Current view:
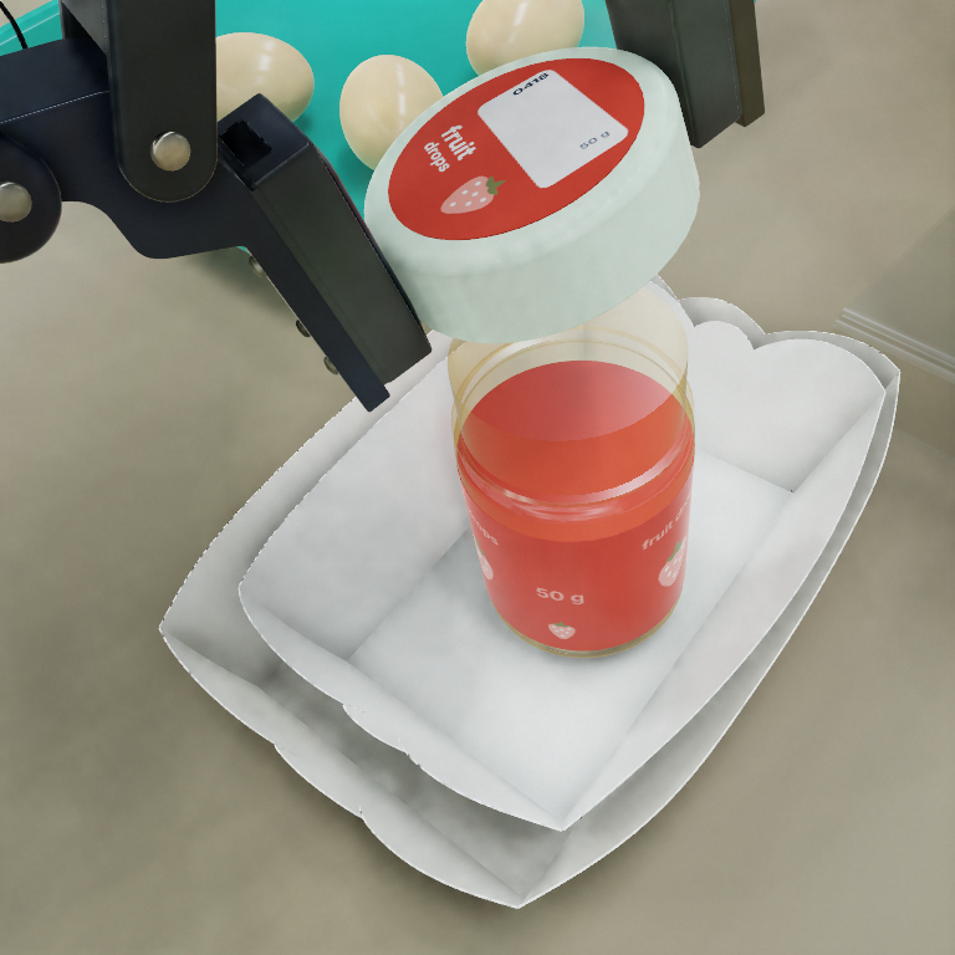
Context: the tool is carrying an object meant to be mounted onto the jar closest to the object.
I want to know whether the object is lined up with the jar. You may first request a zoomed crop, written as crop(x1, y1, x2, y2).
crop(180, 10, 680, 510)
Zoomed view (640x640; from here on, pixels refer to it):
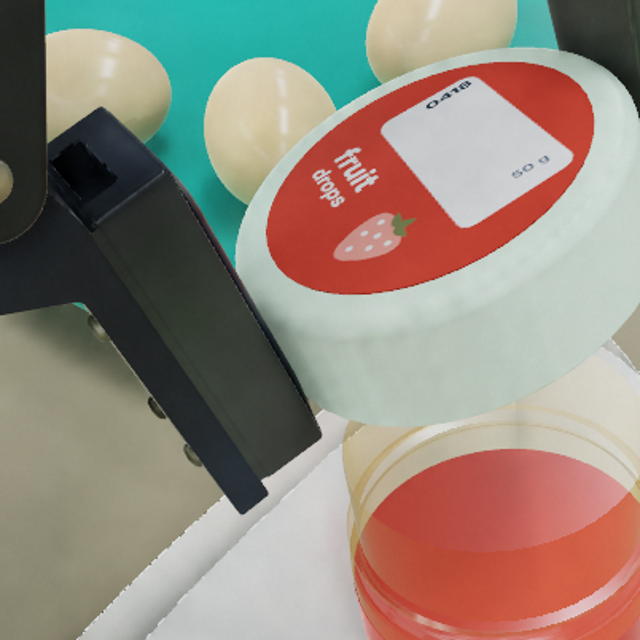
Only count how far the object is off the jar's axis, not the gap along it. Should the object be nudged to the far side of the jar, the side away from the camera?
No
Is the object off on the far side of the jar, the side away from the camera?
Yes
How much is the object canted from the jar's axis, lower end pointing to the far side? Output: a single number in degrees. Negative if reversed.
1.0
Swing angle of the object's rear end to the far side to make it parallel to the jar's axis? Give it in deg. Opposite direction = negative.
1.0
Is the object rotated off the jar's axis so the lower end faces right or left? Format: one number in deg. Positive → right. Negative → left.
13.8
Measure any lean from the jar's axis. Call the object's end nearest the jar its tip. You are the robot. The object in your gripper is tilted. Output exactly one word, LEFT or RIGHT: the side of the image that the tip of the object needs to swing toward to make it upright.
LEFT
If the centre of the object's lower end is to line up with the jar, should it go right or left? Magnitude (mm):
1.9 mm right
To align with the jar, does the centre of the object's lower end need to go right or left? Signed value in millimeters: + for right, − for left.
1.9
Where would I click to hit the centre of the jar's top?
[493, 434]
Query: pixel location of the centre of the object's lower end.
[464, 279]
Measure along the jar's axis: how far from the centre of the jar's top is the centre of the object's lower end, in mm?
26.2 mm
